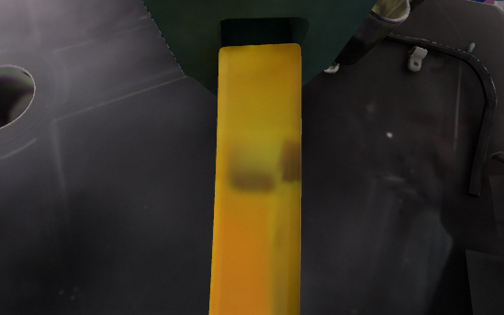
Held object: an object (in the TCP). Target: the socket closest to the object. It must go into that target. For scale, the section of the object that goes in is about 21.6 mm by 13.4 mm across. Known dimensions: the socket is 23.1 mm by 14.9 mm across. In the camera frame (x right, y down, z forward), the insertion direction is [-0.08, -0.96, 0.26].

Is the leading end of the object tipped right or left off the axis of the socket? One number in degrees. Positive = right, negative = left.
+8.6

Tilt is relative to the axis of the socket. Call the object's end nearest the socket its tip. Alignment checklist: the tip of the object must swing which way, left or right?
left

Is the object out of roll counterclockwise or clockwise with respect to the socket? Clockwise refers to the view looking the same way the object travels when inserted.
counterclockwise

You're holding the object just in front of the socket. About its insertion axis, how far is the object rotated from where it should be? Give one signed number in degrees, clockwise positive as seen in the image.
-8.4°

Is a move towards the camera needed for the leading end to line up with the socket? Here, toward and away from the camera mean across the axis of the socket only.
yes

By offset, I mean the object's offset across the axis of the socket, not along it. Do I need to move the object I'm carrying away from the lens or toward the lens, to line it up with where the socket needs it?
I need to move it toward the lens.

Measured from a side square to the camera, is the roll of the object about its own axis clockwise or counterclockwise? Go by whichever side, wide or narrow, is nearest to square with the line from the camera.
counterclockwise

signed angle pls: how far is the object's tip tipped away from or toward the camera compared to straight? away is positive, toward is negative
-9.6°

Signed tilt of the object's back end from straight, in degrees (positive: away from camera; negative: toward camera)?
+9.6°

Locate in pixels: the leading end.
(261, 53)

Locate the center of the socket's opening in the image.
(262, 41)

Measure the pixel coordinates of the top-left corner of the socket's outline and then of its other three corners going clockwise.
(214, 18), (313, 16), (296, 58), (222, 60)

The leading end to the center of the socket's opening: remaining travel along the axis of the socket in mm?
2.5 mm

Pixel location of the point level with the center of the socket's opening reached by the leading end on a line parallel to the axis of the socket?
(260, 45)

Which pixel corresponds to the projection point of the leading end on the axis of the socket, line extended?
(262, 49)

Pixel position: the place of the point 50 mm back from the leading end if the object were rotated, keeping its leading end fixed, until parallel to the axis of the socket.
(283, 263)
